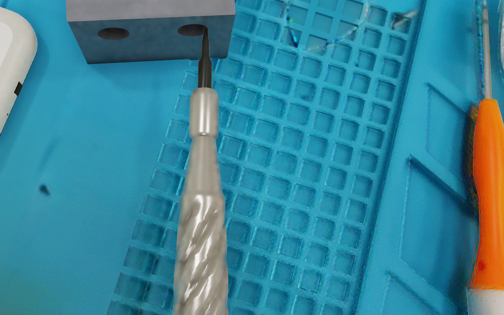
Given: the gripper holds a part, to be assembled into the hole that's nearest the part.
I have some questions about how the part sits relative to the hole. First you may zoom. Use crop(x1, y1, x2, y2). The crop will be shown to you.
crop(150, 0, 300, 150)
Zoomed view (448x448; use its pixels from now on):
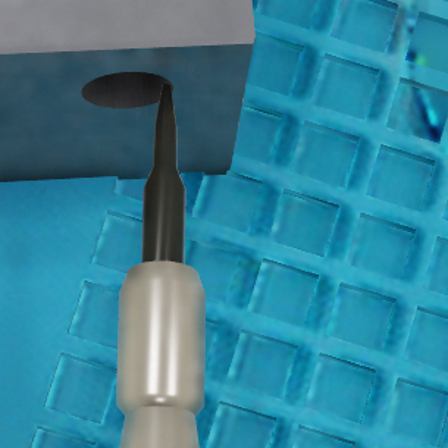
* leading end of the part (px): [166, 86]
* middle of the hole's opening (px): [127, 90]
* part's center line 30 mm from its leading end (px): [160, 404]
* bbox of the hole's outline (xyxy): [81, 71, 173, 108]
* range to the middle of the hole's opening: 16.9 cm
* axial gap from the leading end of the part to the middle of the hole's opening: 0.11 cm
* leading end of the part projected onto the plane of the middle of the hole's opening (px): [165, 74]
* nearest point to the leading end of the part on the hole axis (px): [128, 101]

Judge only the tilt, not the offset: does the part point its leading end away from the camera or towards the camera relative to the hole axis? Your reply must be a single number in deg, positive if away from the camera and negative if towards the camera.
3.4

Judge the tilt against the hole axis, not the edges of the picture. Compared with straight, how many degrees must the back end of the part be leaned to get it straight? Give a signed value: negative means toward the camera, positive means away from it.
+3.4°

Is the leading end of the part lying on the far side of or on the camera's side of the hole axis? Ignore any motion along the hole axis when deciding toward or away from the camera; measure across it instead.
camera's side

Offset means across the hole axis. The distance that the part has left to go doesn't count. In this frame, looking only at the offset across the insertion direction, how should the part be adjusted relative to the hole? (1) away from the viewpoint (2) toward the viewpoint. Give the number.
1

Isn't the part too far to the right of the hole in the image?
Yes

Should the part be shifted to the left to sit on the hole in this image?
Yes

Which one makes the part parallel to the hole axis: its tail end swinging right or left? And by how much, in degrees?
right, 5.4 deg

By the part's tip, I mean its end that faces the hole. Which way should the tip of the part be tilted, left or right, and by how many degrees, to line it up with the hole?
Left, 5.4 degrees
